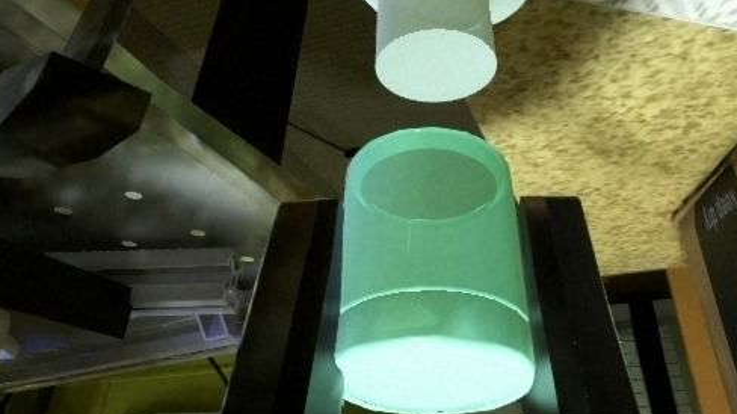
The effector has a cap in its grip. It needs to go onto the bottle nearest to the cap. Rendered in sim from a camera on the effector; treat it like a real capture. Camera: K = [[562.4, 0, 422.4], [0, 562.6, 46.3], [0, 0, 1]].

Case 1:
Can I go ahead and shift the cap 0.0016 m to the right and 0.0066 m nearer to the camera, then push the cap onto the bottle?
No. Swing the cap's rear end 10° further from the camera, pivoting on its leading end. Then make that move, and slide it straight on.
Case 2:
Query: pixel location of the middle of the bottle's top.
[435, 68]
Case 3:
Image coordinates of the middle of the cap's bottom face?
[428, 178]
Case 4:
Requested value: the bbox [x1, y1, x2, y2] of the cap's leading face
[347, 126, 510, 222]
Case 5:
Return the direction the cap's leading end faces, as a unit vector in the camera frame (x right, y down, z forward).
[0.00, -0.66, 0.75]
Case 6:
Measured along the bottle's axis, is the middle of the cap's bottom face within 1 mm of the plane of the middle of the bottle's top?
no
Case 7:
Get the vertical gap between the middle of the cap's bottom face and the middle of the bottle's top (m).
0.0140 m
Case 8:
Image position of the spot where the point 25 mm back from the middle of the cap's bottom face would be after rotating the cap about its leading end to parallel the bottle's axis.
[434, 388]
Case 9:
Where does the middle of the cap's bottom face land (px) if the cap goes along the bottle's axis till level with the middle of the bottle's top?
[426, 94]
